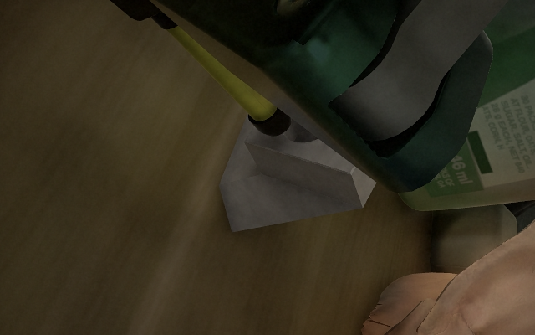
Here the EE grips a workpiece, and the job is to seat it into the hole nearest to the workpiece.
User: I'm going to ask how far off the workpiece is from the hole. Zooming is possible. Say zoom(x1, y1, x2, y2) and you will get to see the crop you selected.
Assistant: zoom(200, 60, 350, 210)
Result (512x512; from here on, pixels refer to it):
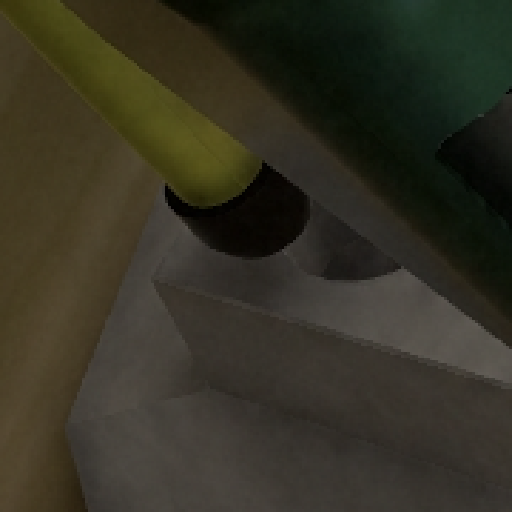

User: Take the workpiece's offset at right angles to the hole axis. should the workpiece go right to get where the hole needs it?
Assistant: yes

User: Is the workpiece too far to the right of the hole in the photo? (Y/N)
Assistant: N

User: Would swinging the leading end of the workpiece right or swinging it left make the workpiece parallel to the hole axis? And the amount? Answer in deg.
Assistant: left, 9°

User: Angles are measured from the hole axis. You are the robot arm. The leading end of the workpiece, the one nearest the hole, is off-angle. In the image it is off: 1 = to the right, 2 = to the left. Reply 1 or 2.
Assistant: 1

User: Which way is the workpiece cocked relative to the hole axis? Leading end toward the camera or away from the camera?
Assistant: toward

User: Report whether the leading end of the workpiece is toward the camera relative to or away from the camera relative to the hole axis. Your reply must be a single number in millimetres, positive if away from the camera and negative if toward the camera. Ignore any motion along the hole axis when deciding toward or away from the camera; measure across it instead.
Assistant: -1.5

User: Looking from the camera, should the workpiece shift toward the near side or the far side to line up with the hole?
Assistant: Far side

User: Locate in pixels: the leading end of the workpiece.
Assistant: [264, 221]

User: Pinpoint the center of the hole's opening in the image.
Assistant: [365, 209]

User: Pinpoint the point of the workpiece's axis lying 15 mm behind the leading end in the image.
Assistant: [191, 121]

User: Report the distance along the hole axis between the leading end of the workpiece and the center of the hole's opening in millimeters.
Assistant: 5.8 mm

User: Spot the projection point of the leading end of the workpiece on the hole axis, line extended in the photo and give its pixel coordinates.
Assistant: [350, 171]

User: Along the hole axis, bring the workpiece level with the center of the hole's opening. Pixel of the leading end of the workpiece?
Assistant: [281, 258]
